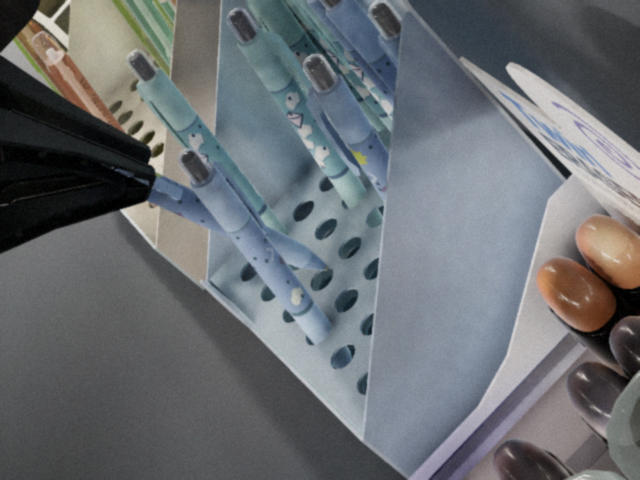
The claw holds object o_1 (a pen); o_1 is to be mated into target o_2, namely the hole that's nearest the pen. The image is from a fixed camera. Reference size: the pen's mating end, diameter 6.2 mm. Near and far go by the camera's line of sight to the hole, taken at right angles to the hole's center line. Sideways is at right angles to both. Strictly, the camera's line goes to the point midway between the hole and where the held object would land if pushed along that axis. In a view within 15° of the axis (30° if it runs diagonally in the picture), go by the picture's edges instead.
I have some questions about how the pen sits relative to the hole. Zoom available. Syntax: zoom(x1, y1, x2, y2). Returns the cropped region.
zoom(260, 200, 360, 300)
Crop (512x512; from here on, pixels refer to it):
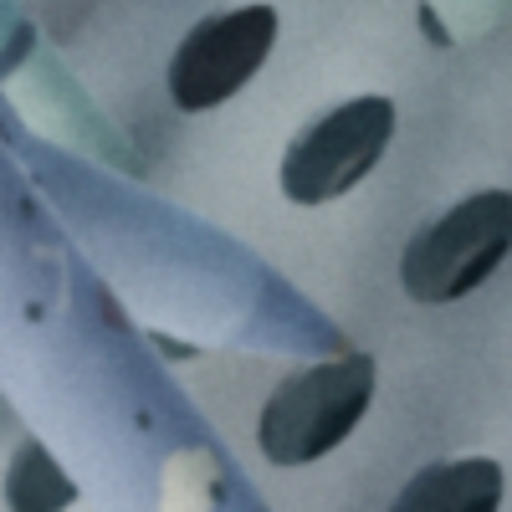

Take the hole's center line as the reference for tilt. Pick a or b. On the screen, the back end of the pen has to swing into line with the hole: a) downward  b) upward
b

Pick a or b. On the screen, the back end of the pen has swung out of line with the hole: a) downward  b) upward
a

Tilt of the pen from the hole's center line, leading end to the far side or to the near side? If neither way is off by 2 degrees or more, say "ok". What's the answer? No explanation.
far side

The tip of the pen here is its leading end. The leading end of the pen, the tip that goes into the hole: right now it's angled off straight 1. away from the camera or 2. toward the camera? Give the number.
1

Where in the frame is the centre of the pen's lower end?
(341, 349)

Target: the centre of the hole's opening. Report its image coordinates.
(317, 405)

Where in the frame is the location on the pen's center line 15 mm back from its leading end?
(207, 286)

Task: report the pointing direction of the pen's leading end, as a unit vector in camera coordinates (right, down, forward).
[0.70, 0.34, 0.63]

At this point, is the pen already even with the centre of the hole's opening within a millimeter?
yes

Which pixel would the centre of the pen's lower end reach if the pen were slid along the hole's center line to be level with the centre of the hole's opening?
(348, 354)

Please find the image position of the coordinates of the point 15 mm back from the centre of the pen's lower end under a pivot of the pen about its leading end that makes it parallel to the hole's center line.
(223, 242)

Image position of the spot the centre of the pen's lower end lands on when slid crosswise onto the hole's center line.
(310, 399)
